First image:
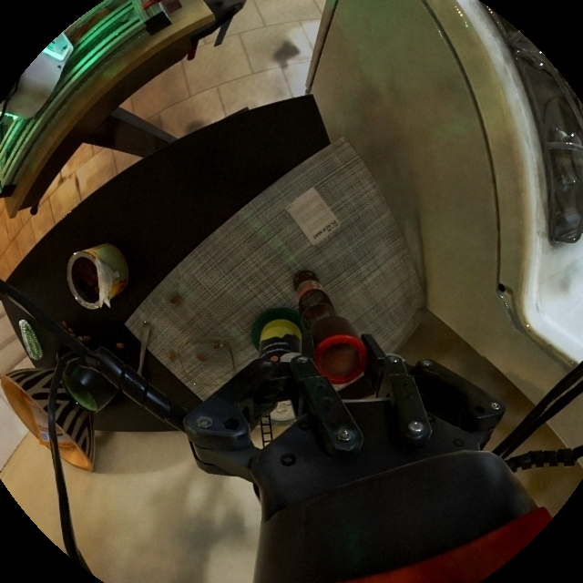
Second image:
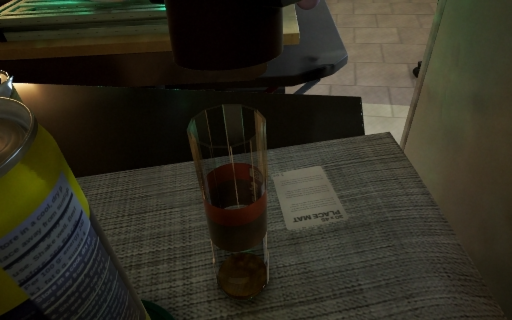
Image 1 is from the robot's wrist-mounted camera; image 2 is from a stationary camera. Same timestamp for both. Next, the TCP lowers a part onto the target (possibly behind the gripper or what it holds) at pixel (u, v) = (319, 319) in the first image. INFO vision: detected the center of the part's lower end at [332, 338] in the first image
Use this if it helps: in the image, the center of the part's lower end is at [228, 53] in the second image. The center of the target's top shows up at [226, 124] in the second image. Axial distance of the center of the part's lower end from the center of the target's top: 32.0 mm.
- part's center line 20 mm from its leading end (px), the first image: [335, 350]
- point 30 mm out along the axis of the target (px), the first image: [324, 336]
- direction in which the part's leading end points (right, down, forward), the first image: [0.04, -0.24, 0.97]
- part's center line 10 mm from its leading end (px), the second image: [225, 23]
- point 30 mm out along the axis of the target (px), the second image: [216, 55]
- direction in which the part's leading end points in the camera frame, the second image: [0.07, 0.84, 0.53]
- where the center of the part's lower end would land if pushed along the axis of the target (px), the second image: [236, 128]
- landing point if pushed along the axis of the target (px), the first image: [325, 320]

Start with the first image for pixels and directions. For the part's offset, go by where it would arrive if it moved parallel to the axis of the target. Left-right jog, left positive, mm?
5.1 mm

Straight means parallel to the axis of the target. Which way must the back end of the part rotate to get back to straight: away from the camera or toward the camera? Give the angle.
Away from the camera, 8°

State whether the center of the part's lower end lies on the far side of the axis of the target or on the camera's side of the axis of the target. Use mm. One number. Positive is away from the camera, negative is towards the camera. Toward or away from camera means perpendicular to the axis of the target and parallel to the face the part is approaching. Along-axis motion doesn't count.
+2.8

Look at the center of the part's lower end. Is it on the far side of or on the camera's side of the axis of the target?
far side

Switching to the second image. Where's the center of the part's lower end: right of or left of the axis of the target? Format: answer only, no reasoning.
right

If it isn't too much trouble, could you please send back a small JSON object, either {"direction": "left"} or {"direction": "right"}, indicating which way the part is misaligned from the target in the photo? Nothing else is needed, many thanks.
{"direction": "right"}

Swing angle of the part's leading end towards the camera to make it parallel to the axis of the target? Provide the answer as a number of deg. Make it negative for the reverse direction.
-8

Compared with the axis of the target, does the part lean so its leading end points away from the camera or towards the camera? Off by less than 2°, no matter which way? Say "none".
towards

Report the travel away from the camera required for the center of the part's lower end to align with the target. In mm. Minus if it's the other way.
+4.0

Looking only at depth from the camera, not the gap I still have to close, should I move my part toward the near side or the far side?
Toward the far side.
